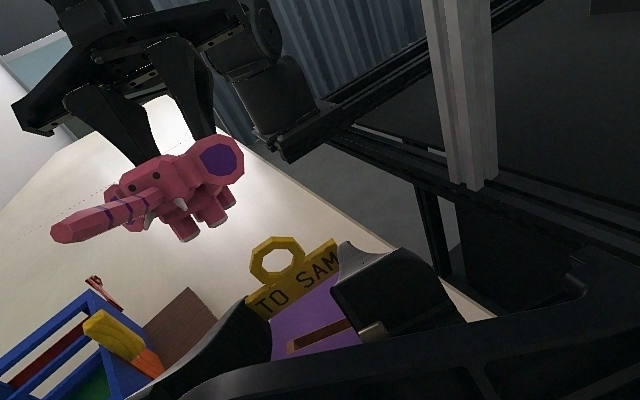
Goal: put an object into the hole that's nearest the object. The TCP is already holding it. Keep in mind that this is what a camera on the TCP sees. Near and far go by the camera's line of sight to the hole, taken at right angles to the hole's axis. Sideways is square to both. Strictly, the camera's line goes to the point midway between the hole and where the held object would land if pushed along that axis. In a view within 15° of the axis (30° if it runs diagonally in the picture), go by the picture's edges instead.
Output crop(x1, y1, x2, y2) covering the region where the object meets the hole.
crop(210, 200, 410, 400)
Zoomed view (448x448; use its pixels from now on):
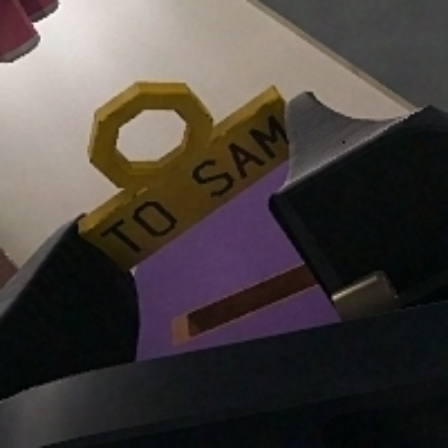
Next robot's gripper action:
Tilt the object's rear end 7° right, pivoting on its bottom. Roll it 9° clockwise, as seen from its rear end. Move the object 3.6 mm right and 6.4 mm toward the camera. Then guide it straight in.
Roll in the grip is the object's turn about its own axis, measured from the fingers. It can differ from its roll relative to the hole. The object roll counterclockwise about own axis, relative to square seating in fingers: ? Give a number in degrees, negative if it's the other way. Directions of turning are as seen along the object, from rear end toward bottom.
8
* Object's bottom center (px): (216, 202)
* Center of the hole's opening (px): (289, 282)
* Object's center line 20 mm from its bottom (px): (166, 151)
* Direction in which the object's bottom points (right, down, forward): [0.47, 0.67, 0.57]
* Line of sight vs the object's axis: 44°
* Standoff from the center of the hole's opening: 28.3 mm
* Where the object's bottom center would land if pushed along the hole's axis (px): (264, 273)
